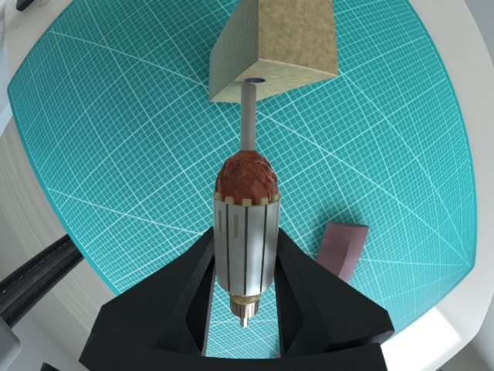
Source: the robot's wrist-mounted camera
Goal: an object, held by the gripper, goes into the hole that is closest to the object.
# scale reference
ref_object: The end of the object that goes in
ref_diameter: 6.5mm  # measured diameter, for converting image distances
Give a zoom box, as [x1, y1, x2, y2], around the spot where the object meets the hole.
[200, 60, 300, 160]
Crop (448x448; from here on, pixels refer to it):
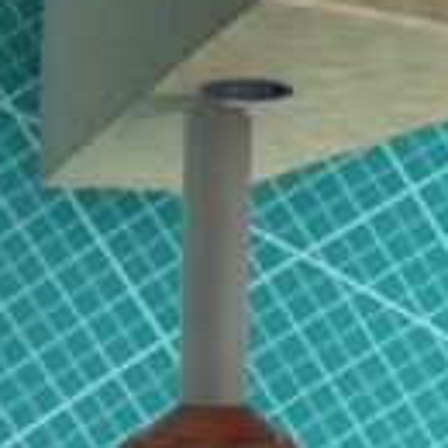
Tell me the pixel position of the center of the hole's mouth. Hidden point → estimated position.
[246, 90]
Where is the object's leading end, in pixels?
[218, 109]
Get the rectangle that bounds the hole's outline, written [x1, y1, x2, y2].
[198, 78, 293, 101]
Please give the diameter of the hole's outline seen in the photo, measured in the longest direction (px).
95 px
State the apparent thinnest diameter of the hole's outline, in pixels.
22 px
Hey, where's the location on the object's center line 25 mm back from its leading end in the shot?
[213, 365]
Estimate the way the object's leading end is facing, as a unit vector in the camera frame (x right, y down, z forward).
[0.02, -0.96, -0.28]
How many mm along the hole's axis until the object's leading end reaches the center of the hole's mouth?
1.5 mm
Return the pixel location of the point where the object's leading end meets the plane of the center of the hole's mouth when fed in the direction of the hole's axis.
[218, 94]
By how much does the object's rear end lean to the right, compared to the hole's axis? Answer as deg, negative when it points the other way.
-0.3
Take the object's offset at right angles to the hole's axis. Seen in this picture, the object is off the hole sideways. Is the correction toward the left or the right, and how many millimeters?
Toward the right, 2.6 mm
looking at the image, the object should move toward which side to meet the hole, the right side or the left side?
the right side
